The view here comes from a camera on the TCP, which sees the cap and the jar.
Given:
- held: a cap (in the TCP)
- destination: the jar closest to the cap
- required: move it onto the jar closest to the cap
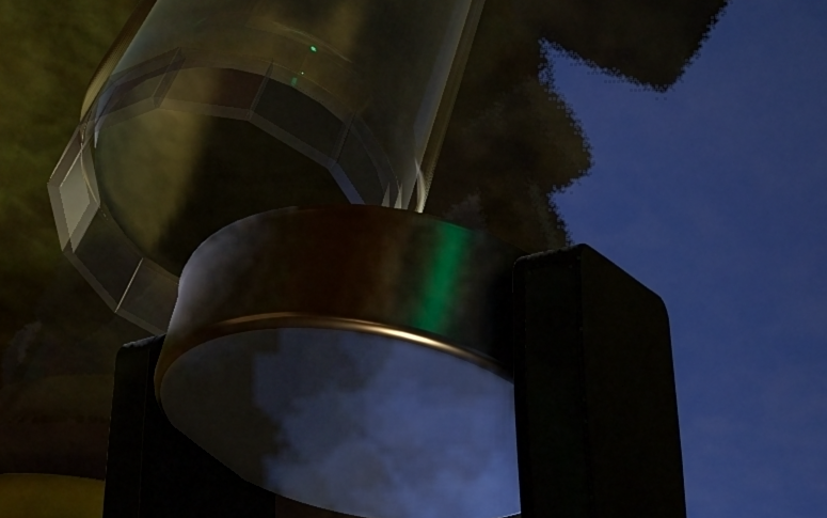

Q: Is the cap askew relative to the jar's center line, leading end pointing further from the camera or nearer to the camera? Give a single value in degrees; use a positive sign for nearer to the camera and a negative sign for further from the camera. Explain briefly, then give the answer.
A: If it were straight, the cap would be seen about 47° from end-on
It's seen about 60° from end-on
Its rear end leans 60 - 47 = 13° further from the camera, so its leading end points nearer to the camera
Final answer: 13

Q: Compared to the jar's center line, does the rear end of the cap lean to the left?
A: No

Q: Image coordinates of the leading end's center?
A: [384, 330]

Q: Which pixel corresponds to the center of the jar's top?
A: [214, 244]

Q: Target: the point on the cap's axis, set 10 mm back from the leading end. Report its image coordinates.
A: [367, 413]

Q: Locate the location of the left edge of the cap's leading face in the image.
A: [177, 271]

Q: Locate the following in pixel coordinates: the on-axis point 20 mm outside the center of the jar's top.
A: [154, 376]

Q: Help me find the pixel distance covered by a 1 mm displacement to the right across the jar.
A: 9.1

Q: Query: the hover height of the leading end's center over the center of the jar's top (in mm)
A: 5.7

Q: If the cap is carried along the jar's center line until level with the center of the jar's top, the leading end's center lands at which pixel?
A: [395, 294]

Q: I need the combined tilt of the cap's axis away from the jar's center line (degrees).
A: 14
